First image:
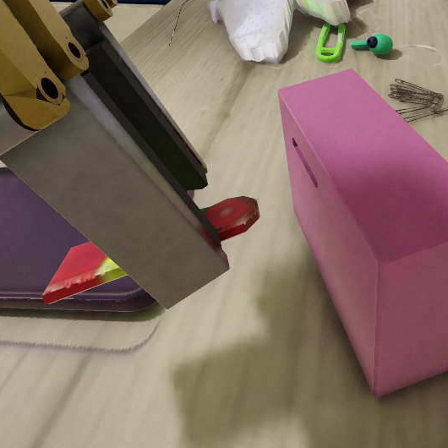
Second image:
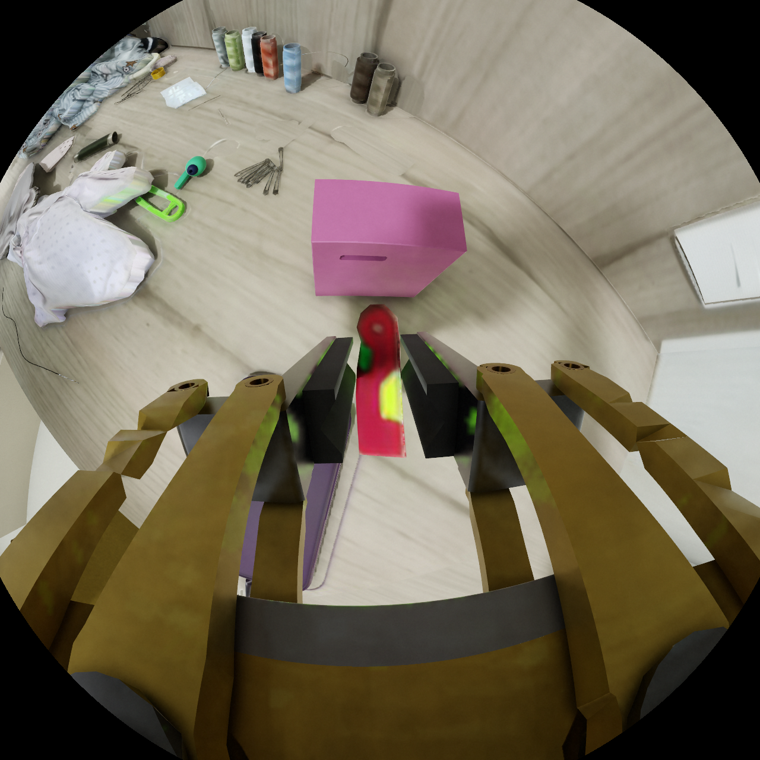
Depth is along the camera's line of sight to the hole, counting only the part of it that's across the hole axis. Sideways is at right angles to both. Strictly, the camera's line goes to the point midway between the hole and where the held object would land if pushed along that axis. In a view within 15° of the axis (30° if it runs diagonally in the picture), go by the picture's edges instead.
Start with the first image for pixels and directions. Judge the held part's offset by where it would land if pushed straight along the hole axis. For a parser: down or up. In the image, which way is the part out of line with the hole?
down
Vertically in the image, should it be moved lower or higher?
Higher
